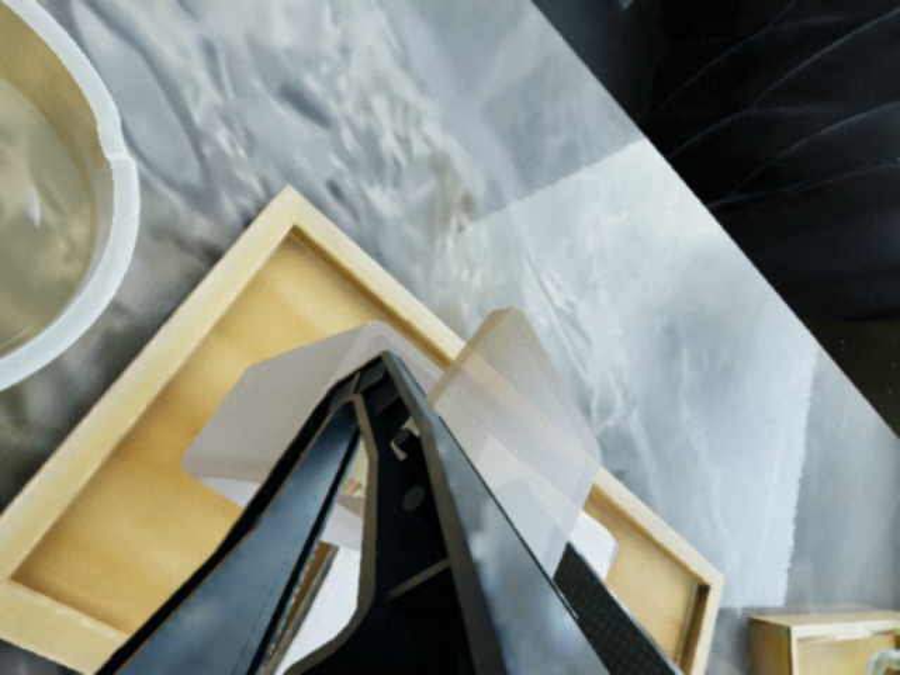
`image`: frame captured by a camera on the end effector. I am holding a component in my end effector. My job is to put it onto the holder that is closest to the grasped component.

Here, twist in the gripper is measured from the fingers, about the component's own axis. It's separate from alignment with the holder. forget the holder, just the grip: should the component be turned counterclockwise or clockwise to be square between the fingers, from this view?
counterclockwise

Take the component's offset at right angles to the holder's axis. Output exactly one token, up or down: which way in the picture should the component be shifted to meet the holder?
up

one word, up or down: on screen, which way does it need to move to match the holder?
up

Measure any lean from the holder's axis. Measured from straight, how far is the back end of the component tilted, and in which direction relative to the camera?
10°, away from the camera

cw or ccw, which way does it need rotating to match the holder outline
ccw

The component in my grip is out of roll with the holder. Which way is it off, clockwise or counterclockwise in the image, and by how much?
Clockwise, by 12°.

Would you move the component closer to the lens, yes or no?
Yes

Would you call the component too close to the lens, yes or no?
No
